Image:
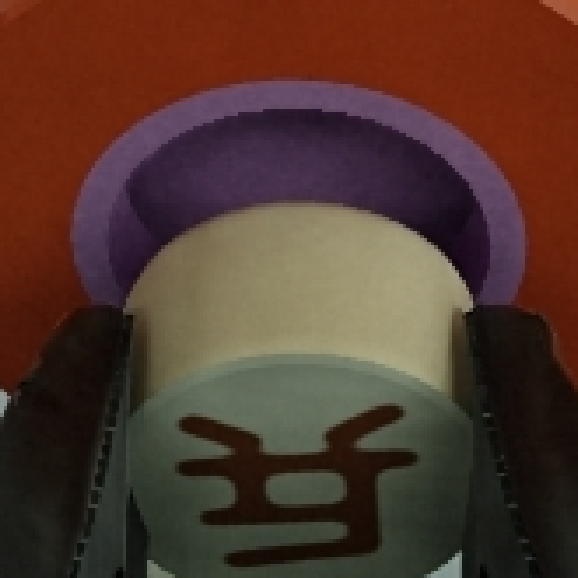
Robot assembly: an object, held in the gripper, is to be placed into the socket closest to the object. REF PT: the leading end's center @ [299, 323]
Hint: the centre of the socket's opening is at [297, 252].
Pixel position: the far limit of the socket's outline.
[293, 379]
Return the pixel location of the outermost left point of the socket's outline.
[106, 244]
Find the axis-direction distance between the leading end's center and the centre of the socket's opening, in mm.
4 mm
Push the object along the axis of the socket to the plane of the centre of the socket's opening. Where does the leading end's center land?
[301, 276]
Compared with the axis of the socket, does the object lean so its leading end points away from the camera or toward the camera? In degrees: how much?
away, 1°
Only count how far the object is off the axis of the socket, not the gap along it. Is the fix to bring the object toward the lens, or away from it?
Toward the lens, 2 mm.
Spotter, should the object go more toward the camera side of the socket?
Yes
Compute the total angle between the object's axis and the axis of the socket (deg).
2°
